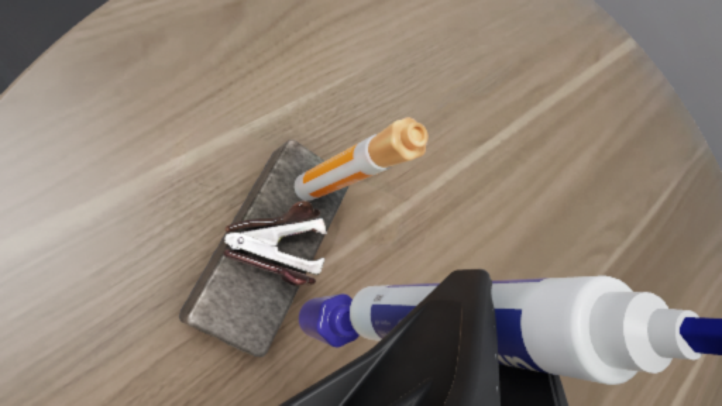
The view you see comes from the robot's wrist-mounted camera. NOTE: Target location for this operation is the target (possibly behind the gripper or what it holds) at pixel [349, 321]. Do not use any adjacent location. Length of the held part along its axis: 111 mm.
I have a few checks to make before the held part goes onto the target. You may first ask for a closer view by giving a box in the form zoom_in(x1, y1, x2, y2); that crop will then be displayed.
zoom_in(300, 230, 450, 380)
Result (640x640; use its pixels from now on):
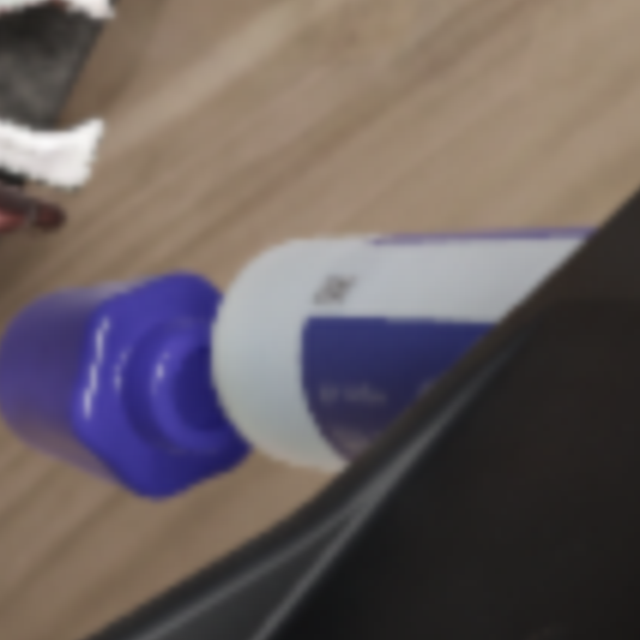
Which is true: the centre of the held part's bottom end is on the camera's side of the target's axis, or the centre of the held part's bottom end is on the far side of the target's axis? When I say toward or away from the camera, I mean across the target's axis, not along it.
Far side
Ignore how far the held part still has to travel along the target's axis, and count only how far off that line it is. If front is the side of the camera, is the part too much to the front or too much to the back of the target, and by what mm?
Too much to the back, 1.4 mm.
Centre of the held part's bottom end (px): [312, 350]
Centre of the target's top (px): [209, 388]
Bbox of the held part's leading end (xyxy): [209, 239, 409, 464]
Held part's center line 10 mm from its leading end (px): [370, 354]
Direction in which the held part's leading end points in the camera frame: [-0.41, 0.18, 0.89]
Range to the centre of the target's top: 17.7 cm
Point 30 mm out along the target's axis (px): [407, 409]
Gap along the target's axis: 13.8 mm
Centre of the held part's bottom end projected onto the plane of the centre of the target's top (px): [228, 345]
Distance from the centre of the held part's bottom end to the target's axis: 4.0 mm
